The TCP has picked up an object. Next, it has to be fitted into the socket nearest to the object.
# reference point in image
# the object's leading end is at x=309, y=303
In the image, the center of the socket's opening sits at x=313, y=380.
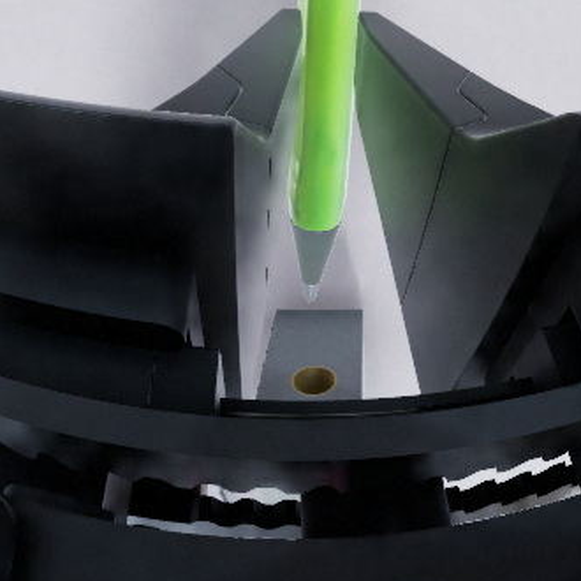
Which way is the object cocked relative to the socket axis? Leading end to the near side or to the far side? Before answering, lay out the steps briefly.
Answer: If it were straight, the object would be seen about 51° from end-on
It's seen about 49° from end-on
Its rear end leans 51 - 49 = 2° to the near side, so its leading end points to the far side
Answer: far side
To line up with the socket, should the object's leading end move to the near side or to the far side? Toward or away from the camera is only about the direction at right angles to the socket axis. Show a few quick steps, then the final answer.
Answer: Leading end at x=309, y=303, socket at x=313, y=380
Gap along the axis ≈ 26.6 mm
Pushed straight in, it lands at x=315, y=374
Its miss has a component of 6.1 px to the far side
Scale that way ≈ 2.51 px/mm
Offset = 6.1 / 2.51 = 2.4 mm
Answer: near side
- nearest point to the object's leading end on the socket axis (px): x=307, y=309
